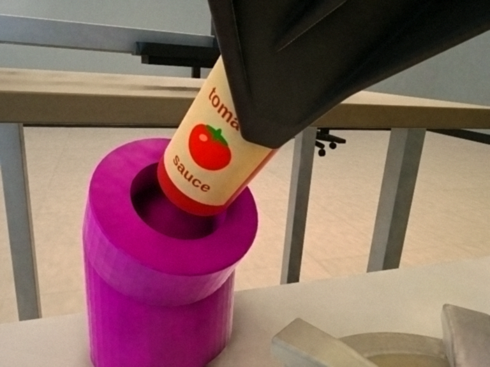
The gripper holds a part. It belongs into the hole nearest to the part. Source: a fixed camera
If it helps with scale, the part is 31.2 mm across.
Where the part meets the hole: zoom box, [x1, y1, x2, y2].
[120, 90, 310, 280]
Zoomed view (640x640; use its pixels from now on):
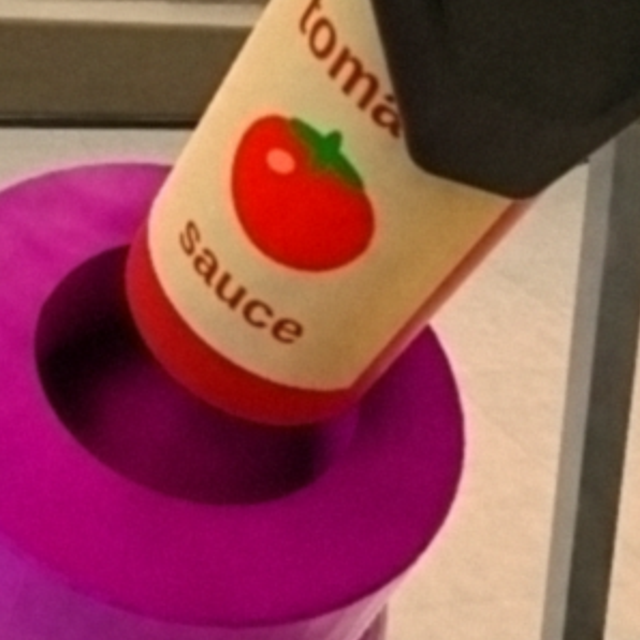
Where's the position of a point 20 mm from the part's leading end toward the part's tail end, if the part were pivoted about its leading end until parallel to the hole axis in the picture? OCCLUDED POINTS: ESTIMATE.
(310, 189)
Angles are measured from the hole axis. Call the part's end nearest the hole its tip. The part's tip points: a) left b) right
a
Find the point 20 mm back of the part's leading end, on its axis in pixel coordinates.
(331, 204)
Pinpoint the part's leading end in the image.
(253, 312)
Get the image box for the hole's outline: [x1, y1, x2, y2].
[35, 240, 359, 505]
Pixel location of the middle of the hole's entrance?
(204, 363)
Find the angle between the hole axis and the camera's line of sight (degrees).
41.4
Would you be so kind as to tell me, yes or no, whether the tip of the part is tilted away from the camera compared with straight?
Yes
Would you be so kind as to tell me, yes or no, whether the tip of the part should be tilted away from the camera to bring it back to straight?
No
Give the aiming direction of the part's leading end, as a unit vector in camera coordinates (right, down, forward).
[-0.49, 0.55, 0.67]
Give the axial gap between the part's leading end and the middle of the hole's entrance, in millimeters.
2.3
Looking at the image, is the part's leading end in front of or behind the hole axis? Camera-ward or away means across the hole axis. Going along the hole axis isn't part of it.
behind
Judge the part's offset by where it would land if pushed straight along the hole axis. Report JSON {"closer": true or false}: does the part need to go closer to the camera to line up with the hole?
{"closer": true}
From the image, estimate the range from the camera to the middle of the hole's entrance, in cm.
14.6 cm
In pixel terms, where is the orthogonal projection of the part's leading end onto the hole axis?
(210, 350)
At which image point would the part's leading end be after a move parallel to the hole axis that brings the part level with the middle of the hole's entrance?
(247, 325)
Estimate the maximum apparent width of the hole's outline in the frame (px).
334
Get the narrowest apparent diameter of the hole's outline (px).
251
